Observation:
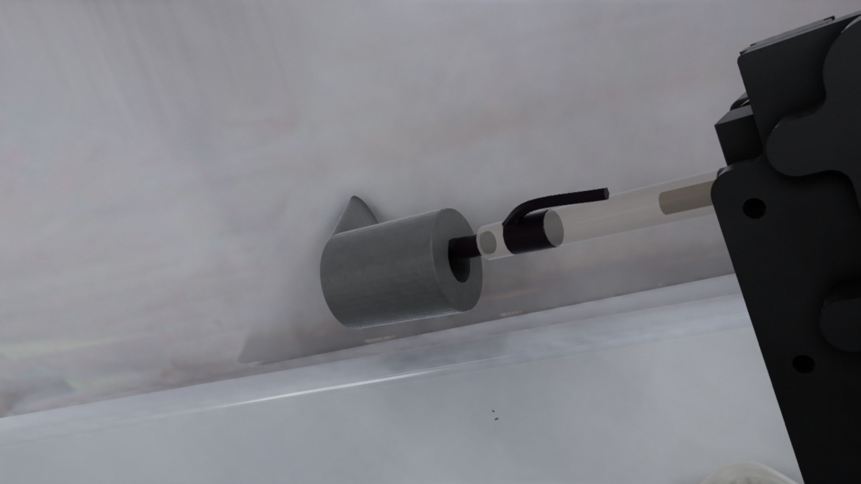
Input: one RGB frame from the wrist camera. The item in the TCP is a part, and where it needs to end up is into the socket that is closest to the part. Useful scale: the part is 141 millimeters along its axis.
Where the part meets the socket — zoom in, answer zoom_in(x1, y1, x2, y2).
zoom_in(390, 150, 590, 350)
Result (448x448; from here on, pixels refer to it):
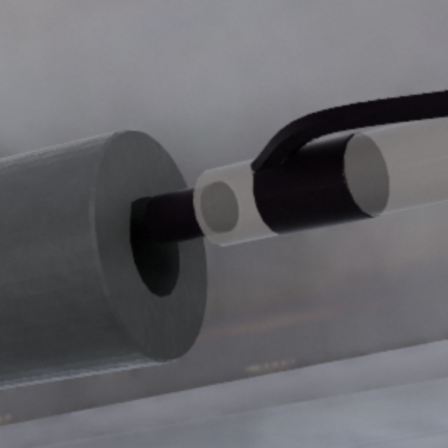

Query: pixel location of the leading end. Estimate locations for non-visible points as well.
(159, 220)

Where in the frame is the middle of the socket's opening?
(154, 244)

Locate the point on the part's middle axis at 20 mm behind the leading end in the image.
(277, 194)

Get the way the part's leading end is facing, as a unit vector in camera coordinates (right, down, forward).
[-0.75, 0.18, 0.64]

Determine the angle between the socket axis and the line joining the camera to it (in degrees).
63

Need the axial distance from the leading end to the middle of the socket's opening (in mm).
3

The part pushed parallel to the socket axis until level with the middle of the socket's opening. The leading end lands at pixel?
(139, 224)

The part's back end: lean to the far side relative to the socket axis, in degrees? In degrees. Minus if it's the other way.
-11

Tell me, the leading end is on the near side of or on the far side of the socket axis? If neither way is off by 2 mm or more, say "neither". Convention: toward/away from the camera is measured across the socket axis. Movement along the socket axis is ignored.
near side

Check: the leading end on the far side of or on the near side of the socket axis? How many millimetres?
3 mm to the near side

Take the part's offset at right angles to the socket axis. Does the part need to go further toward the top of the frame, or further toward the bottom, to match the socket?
Further toward the bottom

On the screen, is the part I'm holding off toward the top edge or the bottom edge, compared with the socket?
top
